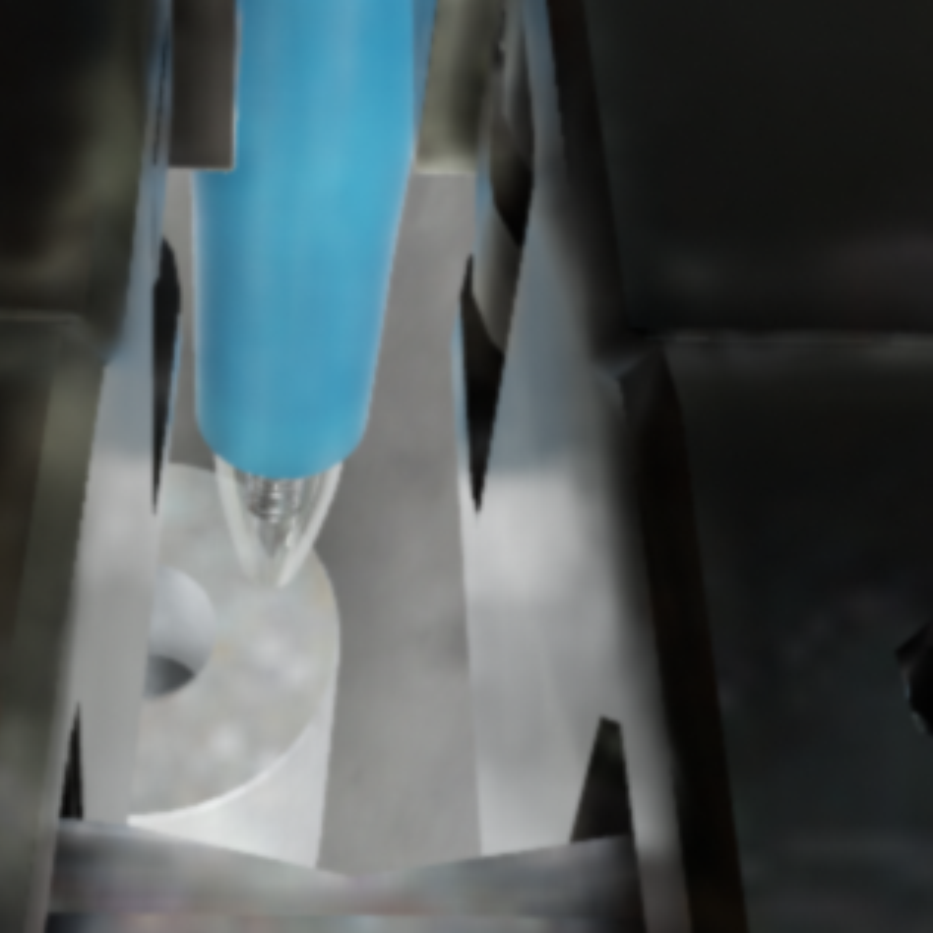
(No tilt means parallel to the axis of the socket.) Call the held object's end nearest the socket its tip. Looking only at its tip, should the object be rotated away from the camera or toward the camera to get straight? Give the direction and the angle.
Away from the camera, 7°
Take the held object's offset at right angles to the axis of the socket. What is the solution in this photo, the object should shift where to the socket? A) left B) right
A
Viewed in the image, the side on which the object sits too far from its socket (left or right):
Right
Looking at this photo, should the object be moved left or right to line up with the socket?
It should be moved left.
